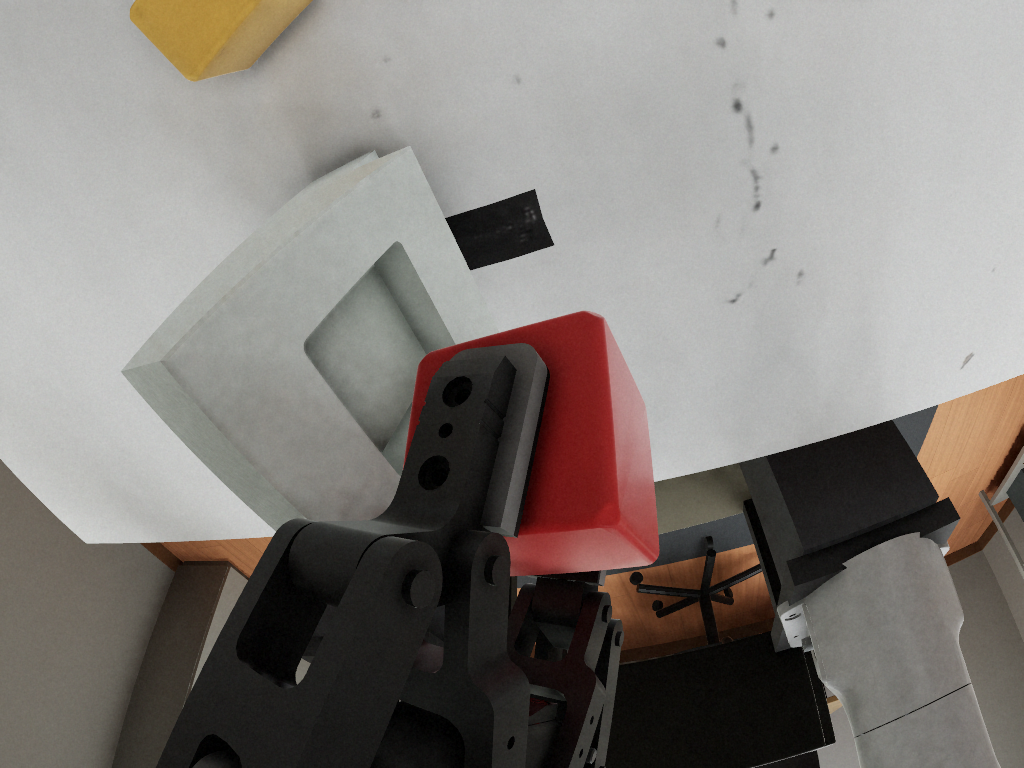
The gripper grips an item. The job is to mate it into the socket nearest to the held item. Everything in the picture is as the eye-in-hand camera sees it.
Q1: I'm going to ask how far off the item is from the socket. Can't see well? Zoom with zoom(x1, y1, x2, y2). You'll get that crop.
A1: zoom(60, 138, 690, 768)
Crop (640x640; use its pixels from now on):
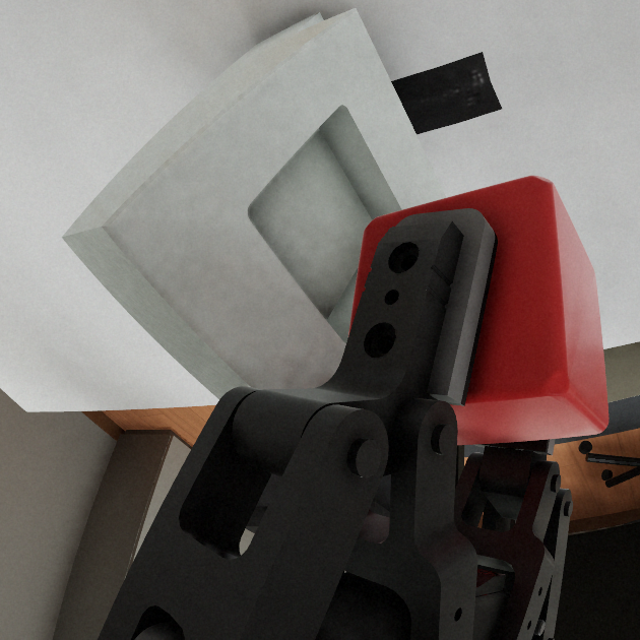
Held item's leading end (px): (403, 341)
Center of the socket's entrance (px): (343, 221)
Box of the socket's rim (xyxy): [243, 101, 412, 347]
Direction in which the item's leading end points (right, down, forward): [-0.90, 0.20, 0.38]
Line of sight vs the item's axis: 59°
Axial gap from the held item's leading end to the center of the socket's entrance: 23 mm
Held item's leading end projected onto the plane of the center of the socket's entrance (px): (337, 337)
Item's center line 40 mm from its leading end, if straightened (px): (552, 347)
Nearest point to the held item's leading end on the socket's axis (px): (408, 214)

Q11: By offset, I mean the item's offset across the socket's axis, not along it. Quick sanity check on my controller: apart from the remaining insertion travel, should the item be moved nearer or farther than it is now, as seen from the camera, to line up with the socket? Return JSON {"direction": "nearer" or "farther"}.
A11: {"direction": "farther"}

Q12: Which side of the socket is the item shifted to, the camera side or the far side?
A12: The camera side, 4 mm.

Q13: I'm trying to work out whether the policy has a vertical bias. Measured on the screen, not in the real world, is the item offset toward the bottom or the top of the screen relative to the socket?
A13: Bottom

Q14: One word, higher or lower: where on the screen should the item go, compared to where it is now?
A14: higher

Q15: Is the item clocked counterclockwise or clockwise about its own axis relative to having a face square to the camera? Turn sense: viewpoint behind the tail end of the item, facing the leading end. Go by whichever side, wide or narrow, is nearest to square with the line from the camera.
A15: Clockwise

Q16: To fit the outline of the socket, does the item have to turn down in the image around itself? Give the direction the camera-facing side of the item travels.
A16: No

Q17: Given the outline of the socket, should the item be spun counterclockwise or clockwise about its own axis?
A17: Clockwise

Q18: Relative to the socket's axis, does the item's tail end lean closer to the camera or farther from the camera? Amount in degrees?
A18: Farther, 4°

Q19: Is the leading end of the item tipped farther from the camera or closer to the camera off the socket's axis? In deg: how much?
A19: Closer, 4°

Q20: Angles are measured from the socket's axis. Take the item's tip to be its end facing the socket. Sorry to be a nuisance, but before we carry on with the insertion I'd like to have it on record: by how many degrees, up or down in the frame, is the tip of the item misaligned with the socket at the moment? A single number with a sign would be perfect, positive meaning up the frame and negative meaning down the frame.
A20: -9°

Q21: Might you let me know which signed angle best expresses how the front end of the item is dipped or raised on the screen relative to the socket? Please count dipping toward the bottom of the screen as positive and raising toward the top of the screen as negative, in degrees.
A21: +9°

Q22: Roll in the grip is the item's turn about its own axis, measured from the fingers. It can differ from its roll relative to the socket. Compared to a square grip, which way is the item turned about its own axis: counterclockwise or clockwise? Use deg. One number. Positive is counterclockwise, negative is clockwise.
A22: 2
